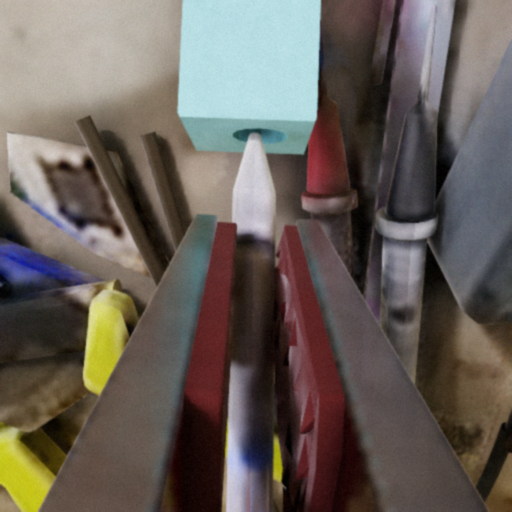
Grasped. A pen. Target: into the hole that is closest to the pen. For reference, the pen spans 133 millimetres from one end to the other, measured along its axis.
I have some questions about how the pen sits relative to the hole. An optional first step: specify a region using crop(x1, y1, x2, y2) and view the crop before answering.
crop(130, 60, 340, 270)
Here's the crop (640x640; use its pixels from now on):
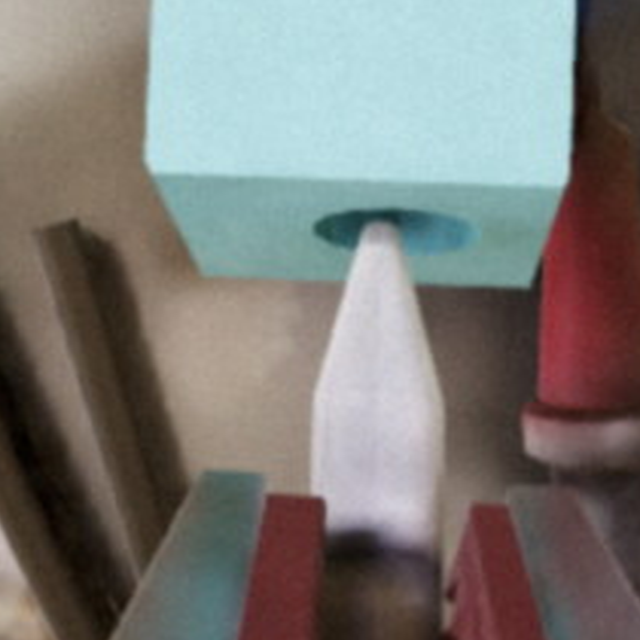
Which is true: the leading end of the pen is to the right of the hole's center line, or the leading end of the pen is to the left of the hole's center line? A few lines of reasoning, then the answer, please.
Leading end at (381, 223), hole at (396, 232)
Gap along the axis ≈ 0.4 mm
Pushed straight in, it lands at (381, 217)
Its miss has a component of 15.6 px left
Scale that way ≈ 17.45 px/mm
Offset = 15.6 / 17.45 = 0.9 mm
Answer: left
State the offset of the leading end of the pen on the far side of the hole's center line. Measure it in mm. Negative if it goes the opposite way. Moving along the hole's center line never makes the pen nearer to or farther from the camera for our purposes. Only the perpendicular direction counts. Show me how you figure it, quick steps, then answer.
Leading end at (381, 223), hole at (396, 232)
Gap along the axis ≈ 0.4 mm
Pushed straight in, it lands at (381, 217)
Its miss has a component of 15.1 px to the near side
Scale that way ≈ 5.07 px/mm
Offset = 15.1 / 5.07 = 3.0 mm
Answer: -3.0
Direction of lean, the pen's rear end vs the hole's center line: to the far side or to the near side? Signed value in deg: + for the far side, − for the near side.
-5
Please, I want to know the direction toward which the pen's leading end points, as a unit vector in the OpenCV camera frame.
[0.02, -0.99, 0.13]
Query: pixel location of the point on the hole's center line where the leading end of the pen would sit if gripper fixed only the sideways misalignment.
(396, 239)
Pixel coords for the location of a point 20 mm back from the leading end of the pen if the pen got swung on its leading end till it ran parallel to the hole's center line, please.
(367, 578)
